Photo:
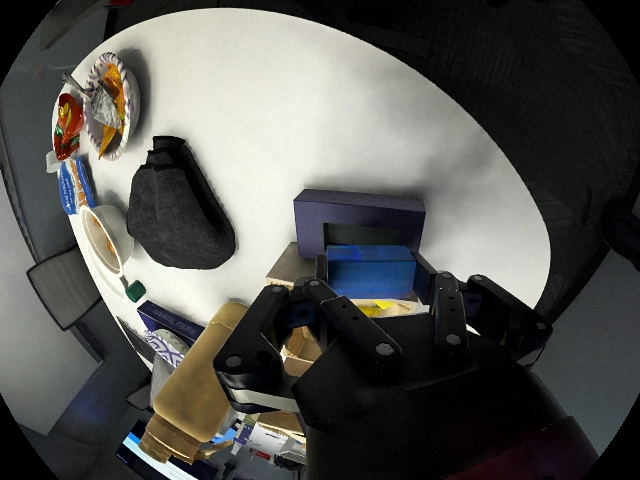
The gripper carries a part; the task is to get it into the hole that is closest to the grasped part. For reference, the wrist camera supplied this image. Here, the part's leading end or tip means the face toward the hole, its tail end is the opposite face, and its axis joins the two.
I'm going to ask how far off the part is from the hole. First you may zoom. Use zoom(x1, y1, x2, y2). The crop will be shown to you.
zoom(290, 180, 460, 350)
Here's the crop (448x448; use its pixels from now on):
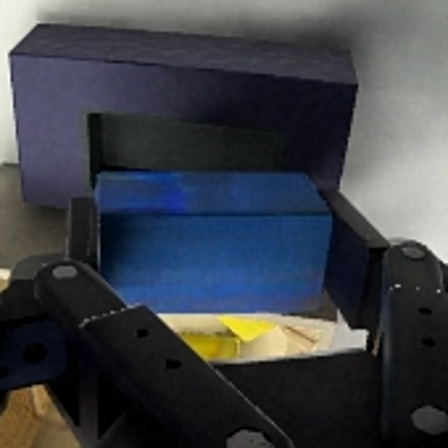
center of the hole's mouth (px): (179, 162)
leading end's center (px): (201, 219)
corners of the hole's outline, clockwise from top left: (87, 112), (278, 132), (267, 211), (90, 189)
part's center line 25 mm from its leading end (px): (213, 261)
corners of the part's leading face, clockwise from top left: (97, 171), (307, 171), (295, 262), (97, 263)
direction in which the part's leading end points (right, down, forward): [0.06, -0.34, 0.94]
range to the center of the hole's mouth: 20.7 cm
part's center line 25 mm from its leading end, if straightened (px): (188, 276)
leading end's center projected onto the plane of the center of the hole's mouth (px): (212, 170)

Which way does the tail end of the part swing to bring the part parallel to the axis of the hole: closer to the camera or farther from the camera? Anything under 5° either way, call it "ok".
farther

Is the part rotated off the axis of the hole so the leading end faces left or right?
left

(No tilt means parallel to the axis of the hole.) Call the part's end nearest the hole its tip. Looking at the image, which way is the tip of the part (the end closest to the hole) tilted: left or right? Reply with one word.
left

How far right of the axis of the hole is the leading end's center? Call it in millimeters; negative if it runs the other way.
+11

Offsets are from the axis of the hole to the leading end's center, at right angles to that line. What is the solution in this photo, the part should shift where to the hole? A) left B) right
A
